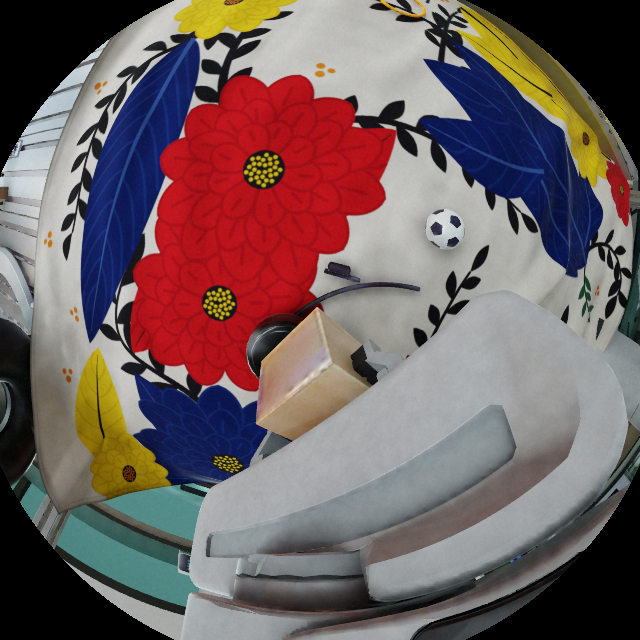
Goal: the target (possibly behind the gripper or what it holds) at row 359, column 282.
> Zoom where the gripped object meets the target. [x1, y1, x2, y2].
[200, 260, 420, 480]
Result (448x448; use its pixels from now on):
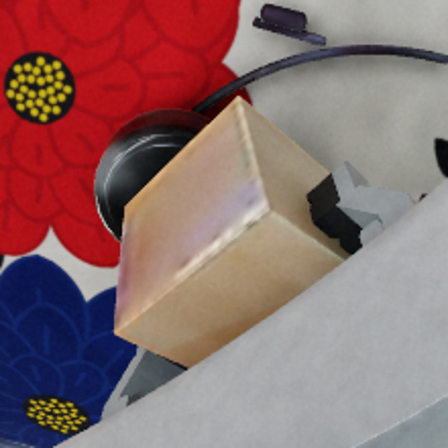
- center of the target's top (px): [168, 202]
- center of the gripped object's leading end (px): [239, 198]
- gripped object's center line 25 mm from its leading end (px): [248, 245]
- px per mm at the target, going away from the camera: 2.2
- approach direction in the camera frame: [-0.09, -0.35, 0.93]
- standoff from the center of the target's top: 11.7 mm
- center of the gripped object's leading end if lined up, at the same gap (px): [167, 218]
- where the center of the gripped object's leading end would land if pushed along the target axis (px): [236, 183]
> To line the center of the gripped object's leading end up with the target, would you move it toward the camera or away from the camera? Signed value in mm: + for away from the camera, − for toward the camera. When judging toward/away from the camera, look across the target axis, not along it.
7.3
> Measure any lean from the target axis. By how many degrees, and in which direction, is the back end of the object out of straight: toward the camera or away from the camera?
8°, away from the camera
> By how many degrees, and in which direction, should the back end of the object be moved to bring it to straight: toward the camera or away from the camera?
8°, toward the camera
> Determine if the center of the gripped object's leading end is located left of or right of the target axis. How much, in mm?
right, 26.4 mm
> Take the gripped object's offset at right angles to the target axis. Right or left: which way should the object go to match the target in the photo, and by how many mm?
Left, 26.4 mm
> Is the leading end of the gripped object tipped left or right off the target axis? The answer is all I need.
left
